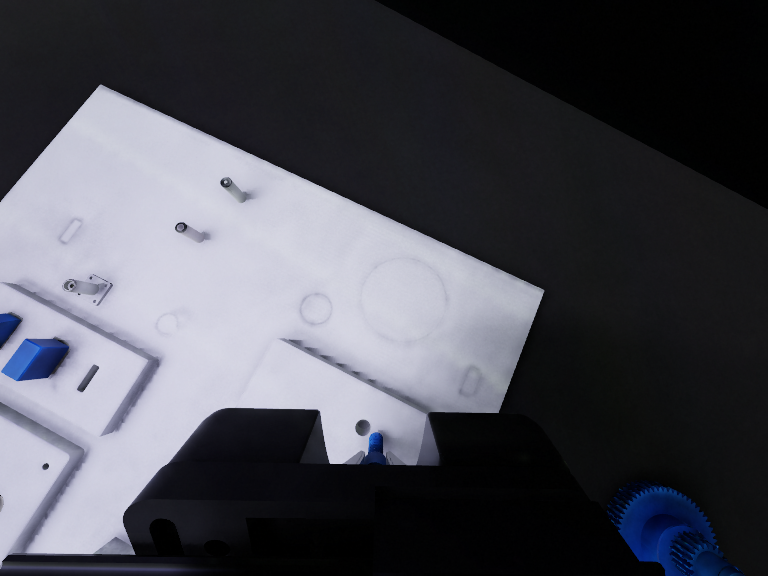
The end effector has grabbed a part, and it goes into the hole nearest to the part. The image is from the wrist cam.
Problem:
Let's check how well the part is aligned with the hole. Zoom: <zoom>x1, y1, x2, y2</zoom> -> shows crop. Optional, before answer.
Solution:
<zoom>330, 390, 430, 490</zoom>
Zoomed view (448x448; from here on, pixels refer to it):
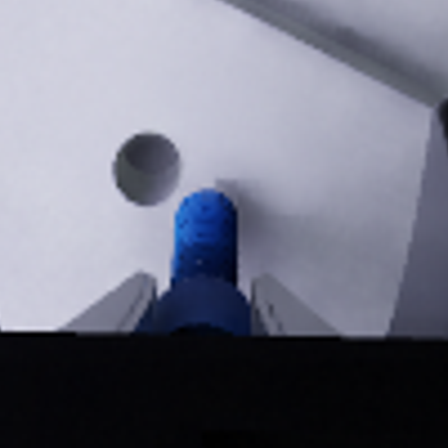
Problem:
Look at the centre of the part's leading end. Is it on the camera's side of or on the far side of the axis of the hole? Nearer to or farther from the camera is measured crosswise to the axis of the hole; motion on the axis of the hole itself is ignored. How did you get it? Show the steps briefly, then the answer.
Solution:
Leading end at (206, 216), hole at (148, 169)
Gap along the axis ≈ 3.9 mm
Pushed straight in, it lands at (206, 206)
Its miss has a component of 32.2 px away from the camera
Scale that way ≈ 8.08 px/mm
Offset = 32.2 / 8.08 = 4.0 mm
Answer: Far side
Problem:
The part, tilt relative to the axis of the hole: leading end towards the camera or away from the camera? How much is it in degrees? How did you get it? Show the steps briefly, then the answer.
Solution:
If it were straight, the part would be seen about 18° from end-on
It's seen about 33° from end-on
Its tail end leans 33 - 18 = 15° away from the camera, so its leading end points towards the camera
Answer: Towards, 15°
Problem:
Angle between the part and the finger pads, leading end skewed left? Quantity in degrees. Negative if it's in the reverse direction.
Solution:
0
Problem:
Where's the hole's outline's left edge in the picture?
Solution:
(114, 166)
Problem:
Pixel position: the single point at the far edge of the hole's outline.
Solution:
(145, 206)
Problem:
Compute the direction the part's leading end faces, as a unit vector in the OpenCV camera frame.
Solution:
[0.00, -0.07, 1.00]
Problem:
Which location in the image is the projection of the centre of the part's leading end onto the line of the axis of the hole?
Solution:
(146, 178)
